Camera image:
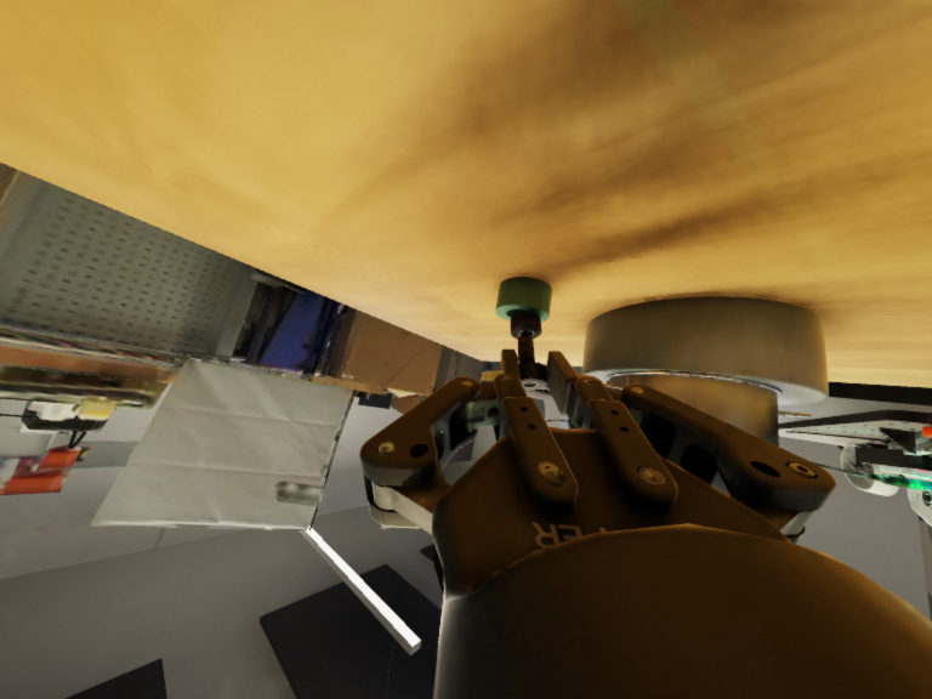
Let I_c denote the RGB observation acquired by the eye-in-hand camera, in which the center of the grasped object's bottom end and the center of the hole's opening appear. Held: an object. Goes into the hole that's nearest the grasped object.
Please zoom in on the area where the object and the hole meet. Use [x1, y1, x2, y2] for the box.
[460, 290, 590, 420]
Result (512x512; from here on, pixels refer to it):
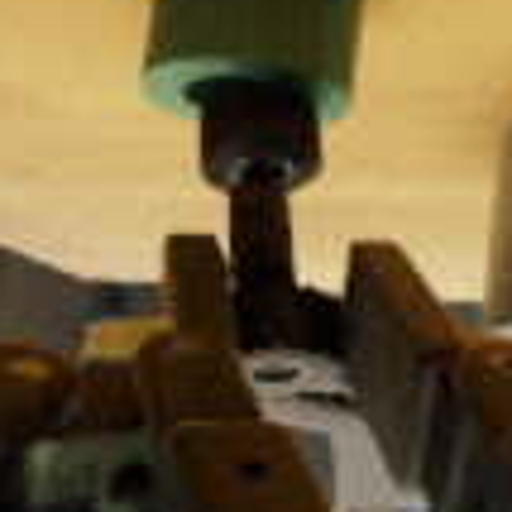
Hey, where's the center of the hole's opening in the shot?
(242, 99)
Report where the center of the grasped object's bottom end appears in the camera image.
(257, 116)
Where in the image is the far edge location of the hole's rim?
(240, 118)
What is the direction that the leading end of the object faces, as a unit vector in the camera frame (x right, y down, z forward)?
[0.05, -0.88, 0.48]
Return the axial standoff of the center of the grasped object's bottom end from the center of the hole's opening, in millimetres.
3.6 mm
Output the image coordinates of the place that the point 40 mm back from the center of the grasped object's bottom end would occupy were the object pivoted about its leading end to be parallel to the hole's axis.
(225, 338)
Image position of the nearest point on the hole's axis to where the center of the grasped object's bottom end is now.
(239, 118)
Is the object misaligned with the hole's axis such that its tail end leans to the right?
Yes
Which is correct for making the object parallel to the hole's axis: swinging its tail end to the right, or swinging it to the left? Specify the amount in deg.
Left, 10°
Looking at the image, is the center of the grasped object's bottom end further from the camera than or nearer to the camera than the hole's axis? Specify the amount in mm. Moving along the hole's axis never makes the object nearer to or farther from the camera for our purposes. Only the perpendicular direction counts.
Can't tell exactly from this view: probably between 7.0 mm nearer and 4.0 mm further. I'd look again from closer, or from another side.
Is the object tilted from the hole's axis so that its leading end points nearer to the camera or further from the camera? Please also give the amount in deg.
Further, 16°
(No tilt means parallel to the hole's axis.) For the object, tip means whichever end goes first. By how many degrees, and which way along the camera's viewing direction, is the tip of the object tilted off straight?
16° away from the camera
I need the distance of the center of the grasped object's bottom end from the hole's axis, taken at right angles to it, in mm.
3.6 mm
